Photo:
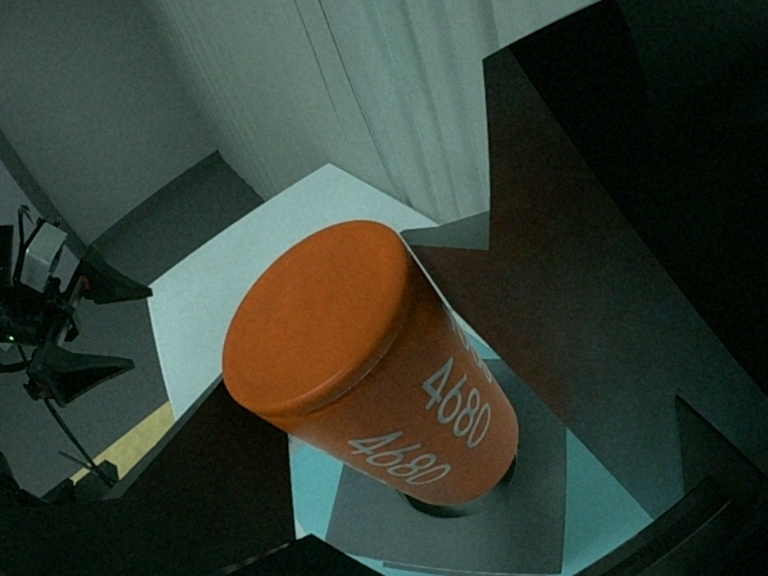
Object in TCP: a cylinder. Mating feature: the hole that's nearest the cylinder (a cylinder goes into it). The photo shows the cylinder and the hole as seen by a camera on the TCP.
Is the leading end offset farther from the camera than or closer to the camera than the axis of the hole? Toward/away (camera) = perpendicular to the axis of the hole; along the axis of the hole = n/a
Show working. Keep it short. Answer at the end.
Leading end at x=452, y=440, hole at x=452, y=455
Gap along the axis ≈ 23.6 mm
Pushed straight in, it lands at x=459, y=460
Its miss has a component of 6.9 px closer to the camera
Scale that way ≈ 2.34 px/mm
Offset = 6.9 / 2.34 = 2.9 mm
So: closer
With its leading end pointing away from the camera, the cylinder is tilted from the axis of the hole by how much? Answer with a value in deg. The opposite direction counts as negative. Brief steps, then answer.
Leading end at x=452, y=440
50 mm back along its center line: x=377, y=373
If it were straight, that would be at x=424, y=367
The difference has a component of 14.8 px farther from the camera
At about 3.49 px/mm, that's 14.8 / 3.49 = 4.2 mm
Its back end leans asin(4.2 / 50) = 5° that way, so its leading end points closer to the camera
So: -5
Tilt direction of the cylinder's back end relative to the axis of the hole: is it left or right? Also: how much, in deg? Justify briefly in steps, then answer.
Leading end at x=452, y=440
50 mm back along its center line: x=377, y=373
If it were straight, that would be at x=424, y=367
The difference has a component of 46.5 px left
At about 4.2 px/mm, that's 46.5 / 4.2 = 11.1 mm
Its back end leans asin(11.1 / 50) = 13° that way, so its leading end points right
So: left, 13 degrees
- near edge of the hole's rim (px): x=475, y=513
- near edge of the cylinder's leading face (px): x=475, y=499
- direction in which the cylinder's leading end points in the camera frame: [0.49, 0.61, 0.62]
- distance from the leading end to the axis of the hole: 3.6 mm
